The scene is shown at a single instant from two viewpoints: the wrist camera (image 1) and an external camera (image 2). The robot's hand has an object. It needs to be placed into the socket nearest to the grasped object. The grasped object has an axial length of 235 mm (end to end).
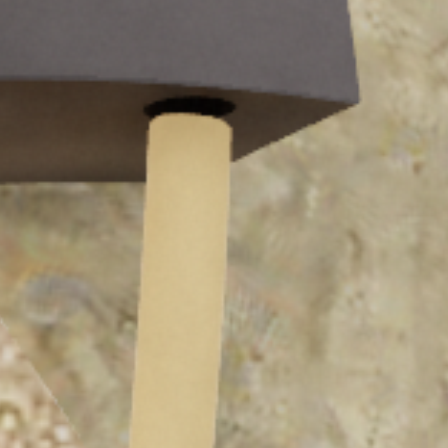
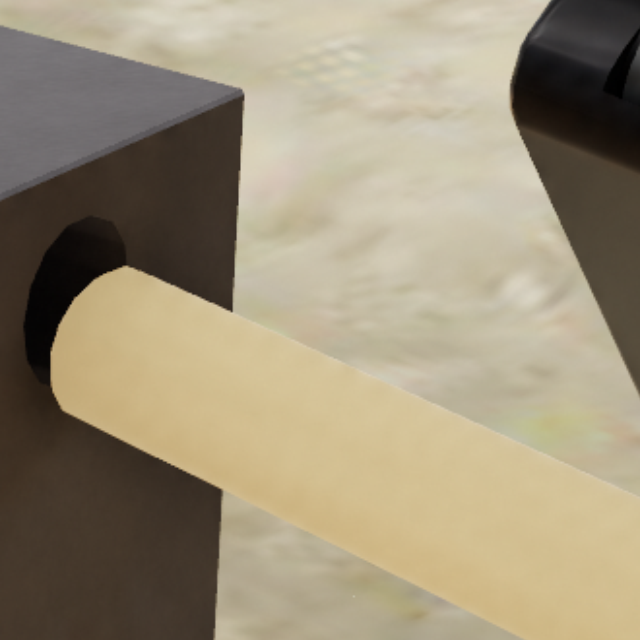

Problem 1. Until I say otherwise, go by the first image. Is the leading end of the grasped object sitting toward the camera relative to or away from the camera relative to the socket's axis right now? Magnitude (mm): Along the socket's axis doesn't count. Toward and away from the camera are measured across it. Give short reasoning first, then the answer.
The first image: leading end at [189, 119], socket at [189, 109]
The second image: leading end at [91, 336], socket at [76, 301]
Let g be the gap along the axis, d the offset away from the first image's camera, and s the offset to the right in the first image
s ≈ -0.1 mm
In the first image it looks 1.8 mm out along the axis: 0.96 g + 0.28 d = 1.8
In the second image it looks 2.5 mm across the axis (down is positive): 0.68 d - 0.73 s = 2.5
Solving: g = 0.8 mm, d = 3.6 mm
Answer: Away, 3.6 mm
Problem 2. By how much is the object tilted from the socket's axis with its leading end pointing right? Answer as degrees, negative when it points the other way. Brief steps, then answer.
Leading end at [189, 119]
30 mm back along its center line: [188, 288]
If it were straight, that would be at [202, 288]
The difference has a component of 14.2 px left
At about 5.83 px/mm, that's 14.2 / 5.83 = 2.4 mm
Its tail end leans asin(2.4 / 30) = 5° that way, so its leading end points right
Answer: 5
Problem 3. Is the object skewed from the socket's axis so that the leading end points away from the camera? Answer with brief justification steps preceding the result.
If it were straight, the object would be seen about 75° from end-on
It's seen about 80° from end-on
Its tail end leans 80 - 75 = 5° away from the camera, so its leading end points toward the camera
Answer: No
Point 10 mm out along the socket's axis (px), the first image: [194, 165]
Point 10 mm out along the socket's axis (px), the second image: [171, 328]
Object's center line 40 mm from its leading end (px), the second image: [466, 500]
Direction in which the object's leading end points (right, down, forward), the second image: [-0.80, -0.33, 0.50]
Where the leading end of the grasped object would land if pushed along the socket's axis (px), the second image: [83, 334]
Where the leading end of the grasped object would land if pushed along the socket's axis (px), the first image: [189, 114]
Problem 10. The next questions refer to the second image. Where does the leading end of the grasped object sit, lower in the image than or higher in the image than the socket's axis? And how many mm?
Lower, 2.5 mm
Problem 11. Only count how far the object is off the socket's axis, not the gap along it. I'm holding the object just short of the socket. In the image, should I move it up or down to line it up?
up
